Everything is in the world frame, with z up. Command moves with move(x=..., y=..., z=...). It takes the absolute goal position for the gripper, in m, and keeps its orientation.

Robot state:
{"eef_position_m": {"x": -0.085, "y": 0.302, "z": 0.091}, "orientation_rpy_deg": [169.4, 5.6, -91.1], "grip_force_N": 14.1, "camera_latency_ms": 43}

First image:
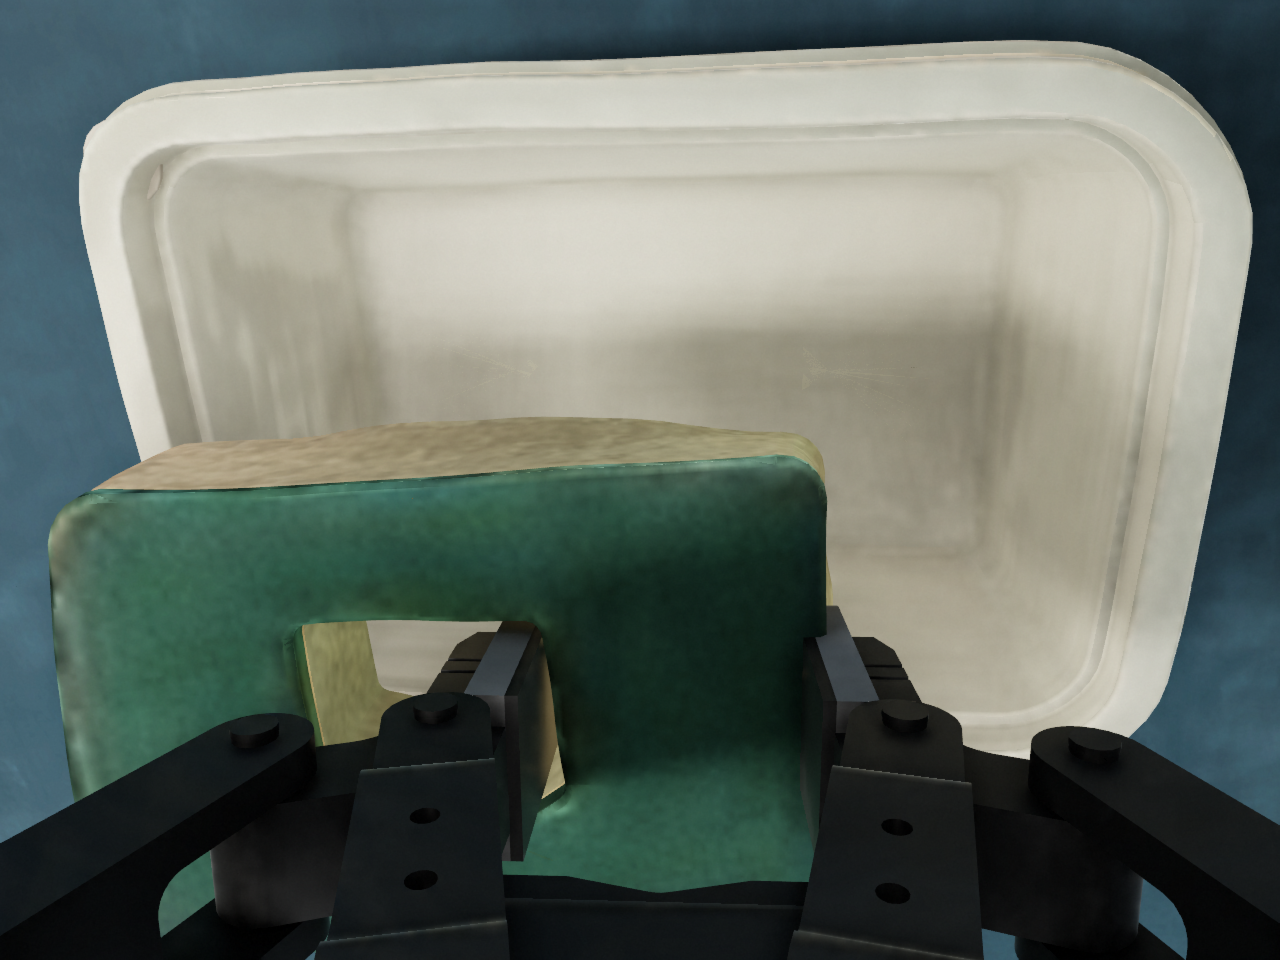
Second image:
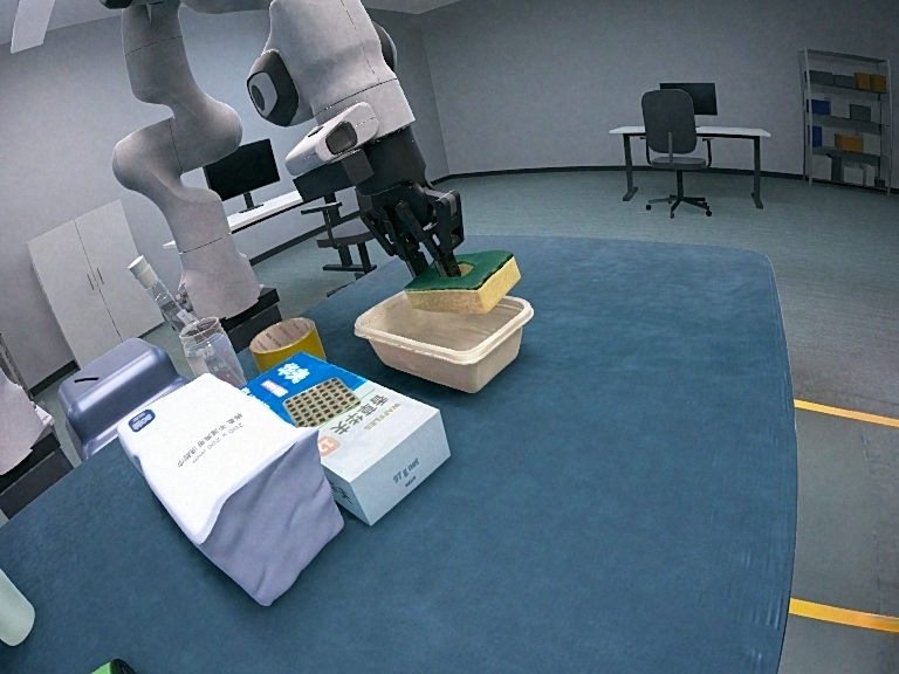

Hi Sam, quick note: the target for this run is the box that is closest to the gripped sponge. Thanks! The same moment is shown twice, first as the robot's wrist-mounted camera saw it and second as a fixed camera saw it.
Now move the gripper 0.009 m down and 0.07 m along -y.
move(x=-0.085, y=0.232, z=0.082)
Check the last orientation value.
[169.4, 5.6, -91.1]
